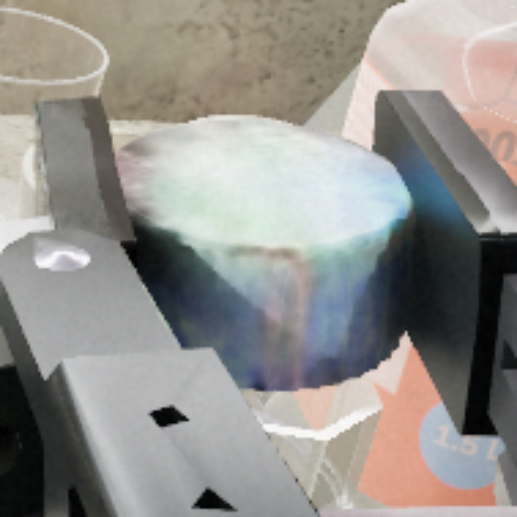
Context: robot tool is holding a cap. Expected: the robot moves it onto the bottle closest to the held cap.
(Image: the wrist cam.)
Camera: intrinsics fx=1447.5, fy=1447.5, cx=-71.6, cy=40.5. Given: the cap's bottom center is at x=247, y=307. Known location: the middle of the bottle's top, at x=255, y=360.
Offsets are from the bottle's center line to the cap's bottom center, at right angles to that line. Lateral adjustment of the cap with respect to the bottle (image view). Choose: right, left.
Right

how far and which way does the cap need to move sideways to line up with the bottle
2 mm right

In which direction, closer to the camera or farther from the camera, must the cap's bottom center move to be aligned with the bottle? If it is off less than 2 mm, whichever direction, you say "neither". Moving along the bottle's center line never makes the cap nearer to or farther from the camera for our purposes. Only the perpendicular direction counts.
neither

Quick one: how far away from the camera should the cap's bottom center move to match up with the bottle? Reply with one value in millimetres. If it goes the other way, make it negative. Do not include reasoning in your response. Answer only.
-1

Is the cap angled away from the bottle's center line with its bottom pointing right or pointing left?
Right

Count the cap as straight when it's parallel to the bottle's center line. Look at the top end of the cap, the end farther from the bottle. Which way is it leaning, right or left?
Left
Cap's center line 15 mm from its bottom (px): x=254, y=186
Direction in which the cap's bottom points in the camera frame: [0.02, 0.94, 0.35]
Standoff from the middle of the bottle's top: 5 mm
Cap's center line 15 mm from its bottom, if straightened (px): x=278, y=188
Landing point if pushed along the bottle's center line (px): x=236, y=347
